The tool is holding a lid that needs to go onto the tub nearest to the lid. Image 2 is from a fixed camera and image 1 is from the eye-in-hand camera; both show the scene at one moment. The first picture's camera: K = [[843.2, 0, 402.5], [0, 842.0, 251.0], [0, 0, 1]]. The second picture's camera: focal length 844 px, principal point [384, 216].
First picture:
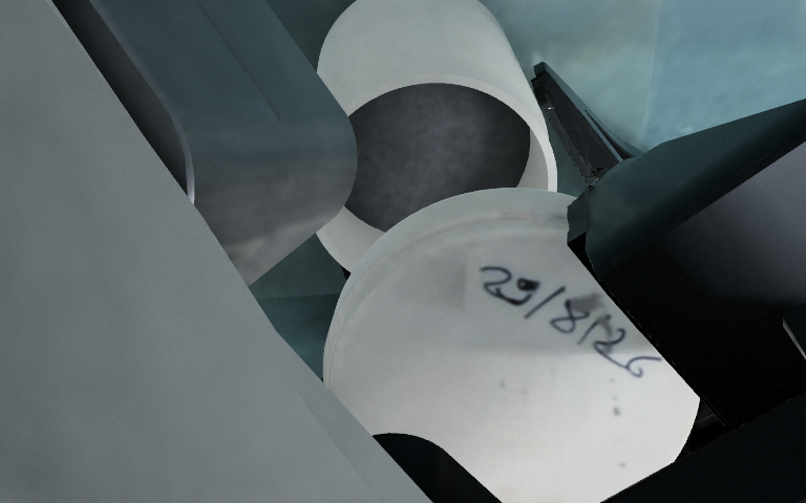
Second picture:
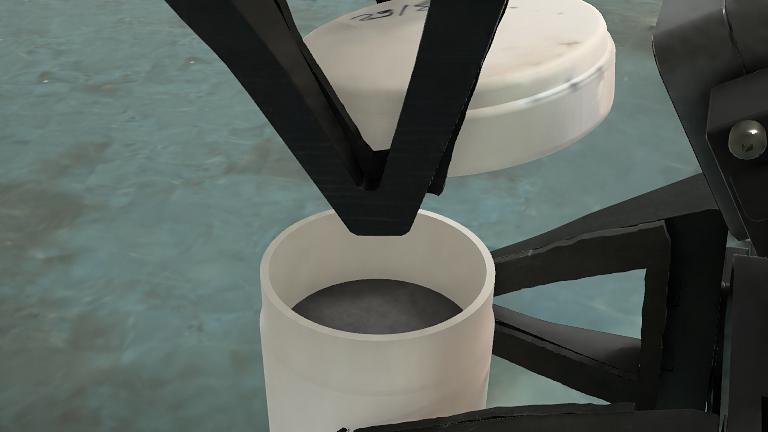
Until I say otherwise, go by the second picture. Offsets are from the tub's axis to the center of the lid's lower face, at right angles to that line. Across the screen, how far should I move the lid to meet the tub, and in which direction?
15 mm to the left
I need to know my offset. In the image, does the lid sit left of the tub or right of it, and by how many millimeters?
Right of it, 15 mm
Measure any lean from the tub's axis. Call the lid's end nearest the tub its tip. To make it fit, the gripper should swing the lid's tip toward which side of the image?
Left
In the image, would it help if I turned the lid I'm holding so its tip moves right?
No
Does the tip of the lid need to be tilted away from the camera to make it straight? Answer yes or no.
yes
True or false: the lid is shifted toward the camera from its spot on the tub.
True
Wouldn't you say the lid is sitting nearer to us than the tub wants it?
Yes
